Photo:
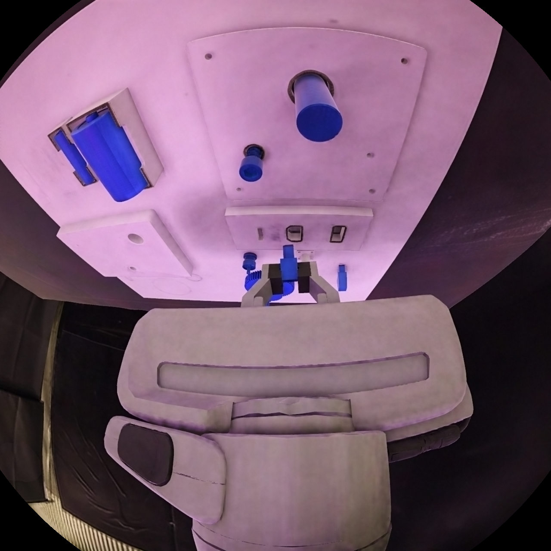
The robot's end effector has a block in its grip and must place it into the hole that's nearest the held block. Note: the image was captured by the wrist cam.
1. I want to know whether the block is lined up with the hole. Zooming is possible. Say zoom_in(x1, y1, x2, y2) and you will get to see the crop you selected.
zoom_in(230, 210, 330, 310)
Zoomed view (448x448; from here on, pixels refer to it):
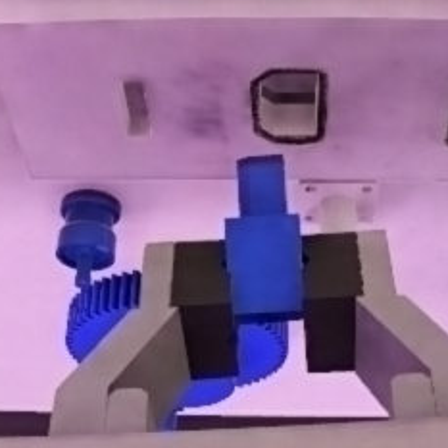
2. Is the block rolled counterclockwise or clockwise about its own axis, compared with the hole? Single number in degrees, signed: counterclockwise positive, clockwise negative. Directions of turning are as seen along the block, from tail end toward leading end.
4
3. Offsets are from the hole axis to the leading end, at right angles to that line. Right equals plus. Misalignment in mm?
-4.7 mm
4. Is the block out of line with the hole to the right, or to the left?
left
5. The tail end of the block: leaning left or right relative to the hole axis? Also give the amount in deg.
4 degrees right
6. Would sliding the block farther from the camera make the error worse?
No
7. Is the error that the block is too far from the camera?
No
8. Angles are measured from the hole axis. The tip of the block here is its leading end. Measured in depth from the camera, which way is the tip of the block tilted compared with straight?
Toward the camera
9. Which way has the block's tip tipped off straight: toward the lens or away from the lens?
Toward the lens, by 20°.
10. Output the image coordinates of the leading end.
(262, 166)
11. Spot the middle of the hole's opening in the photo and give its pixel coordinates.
(289, 107)
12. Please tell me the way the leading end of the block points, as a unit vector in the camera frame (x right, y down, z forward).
[-0.04, -0.99, 0.12]
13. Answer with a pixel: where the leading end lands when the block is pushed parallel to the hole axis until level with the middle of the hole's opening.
(263, 84)
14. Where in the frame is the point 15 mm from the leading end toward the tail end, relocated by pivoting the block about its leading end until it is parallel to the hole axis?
(261, 242)
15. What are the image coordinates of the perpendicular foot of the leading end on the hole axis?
(289, 188)
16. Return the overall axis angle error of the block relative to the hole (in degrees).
21
